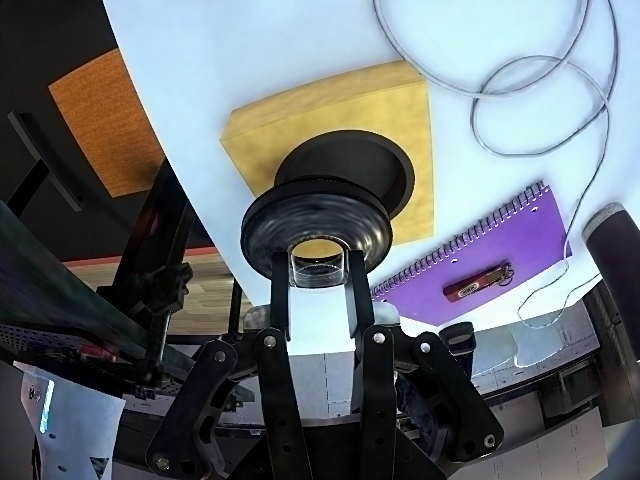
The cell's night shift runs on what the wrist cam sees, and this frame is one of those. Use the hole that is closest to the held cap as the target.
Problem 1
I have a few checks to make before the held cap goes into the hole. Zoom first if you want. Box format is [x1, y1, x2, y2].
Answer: [180, 30, 490, 340]
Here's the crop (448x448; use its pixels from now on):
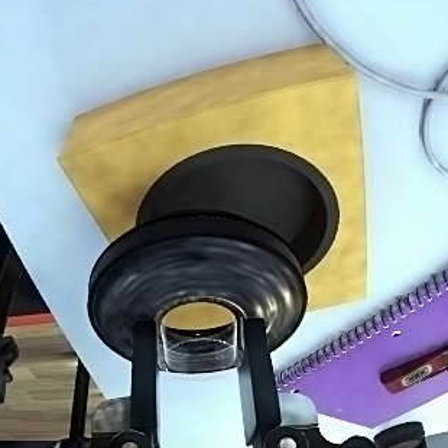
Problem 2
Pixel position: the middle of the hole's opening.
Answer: (239, 233)
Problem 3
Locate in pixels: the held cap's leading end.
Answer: (196, 284)
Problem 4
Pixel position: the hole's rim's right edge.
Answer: (327, 225)
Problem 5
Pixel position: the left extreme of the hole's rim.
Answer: (150, 244)
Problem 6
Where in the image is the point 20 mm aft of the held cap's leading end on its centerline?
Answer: (199, 327)
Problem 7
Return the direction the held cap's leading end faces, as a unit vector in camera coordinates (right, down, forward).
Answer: [-0.05, -0.76, 0.64]
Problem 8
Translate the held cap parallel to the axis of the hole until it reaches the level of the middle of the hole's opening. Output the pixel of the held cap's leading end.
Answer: (193, 227)
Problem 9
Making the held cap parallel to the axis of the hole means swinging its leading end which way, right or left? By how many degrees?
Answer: 0°
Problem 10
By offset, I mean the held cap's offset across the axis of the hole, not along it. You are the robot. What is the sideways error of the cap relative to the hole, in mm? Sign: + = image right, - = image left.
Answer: -19.3 mm
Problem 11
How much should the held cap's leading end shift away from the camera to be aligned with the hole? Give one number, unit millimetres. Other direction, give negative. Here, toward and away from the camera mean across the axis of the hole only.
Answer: 6.8
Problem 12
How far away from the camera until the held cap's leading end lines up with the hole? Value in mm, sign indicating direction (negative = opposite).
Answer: 6.8
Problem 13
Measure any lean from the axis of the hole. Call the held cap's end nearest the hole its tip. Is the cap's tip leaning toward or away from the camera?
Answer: It's leaning away from the camera.
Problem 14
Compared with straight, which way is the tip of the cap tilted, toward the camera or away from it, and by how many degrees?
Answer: Away from the camera, 2°
